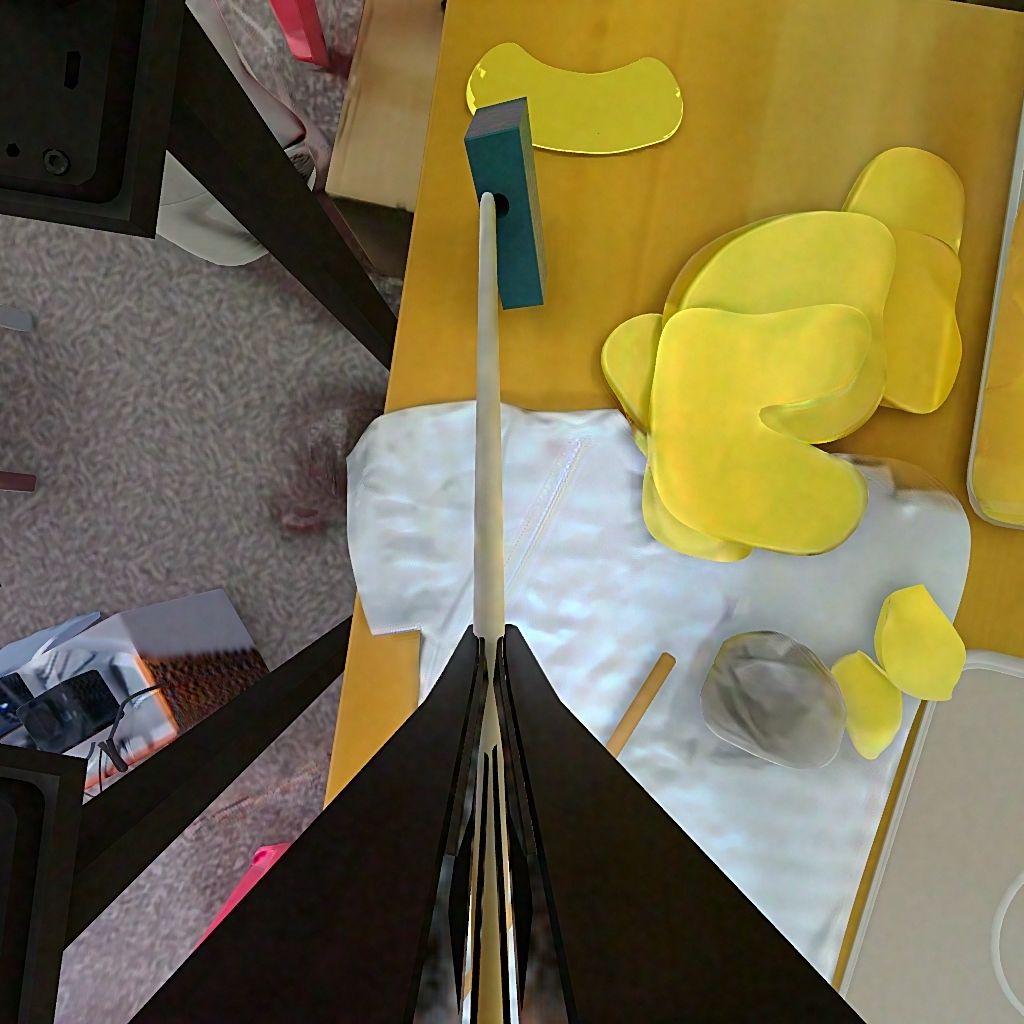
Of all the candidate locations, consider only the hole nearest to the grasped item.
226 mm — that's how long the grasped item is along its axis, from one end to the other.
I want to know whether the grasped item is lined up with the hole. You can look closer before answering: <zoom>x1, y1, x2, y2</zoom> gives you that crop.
<zoom>430, 130, 560, 260</zoom>
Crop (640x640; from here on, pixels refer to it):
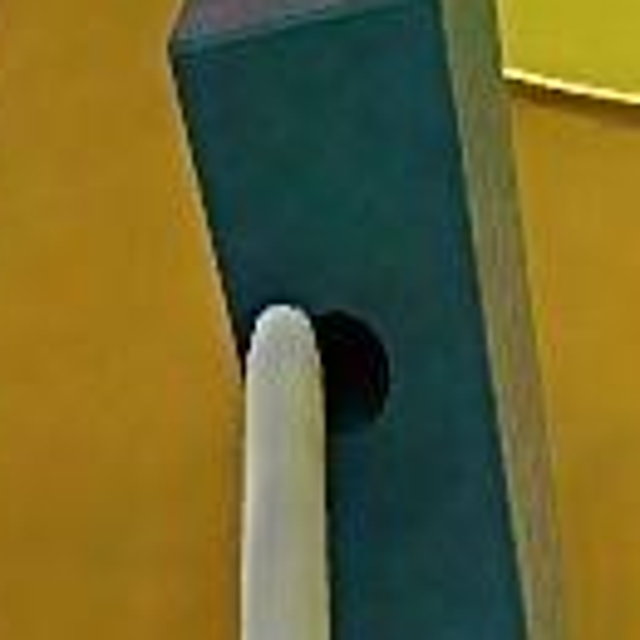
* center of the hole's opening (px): (338, 375)
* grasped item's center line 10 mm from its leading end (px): (284, 439)
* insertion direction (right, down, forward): [0.10, -0.86, 0.50]
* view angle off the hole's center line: 23.3°
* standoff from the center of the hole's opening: 6.4 mm
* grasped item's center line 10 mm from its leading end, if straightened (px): (263, 397)
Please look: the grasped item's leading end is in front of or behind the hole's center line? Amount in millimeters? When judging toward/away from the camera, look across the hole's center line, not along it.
4.0 mm in front
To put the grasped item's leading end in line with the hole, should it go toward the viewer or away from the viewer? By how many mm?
4.0 mm away
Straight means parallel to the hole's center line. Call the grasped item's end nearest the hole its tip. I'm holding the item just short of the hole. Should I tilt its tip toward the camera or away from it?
Away from the camera.
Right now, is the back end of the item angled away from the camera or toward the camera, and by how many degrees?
Away from the camera, 11.0 degrees
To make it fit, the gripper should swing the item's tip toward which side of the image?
Right
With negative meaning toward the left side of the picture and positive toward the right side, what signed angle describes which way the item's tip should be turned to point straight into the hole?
+11.2°
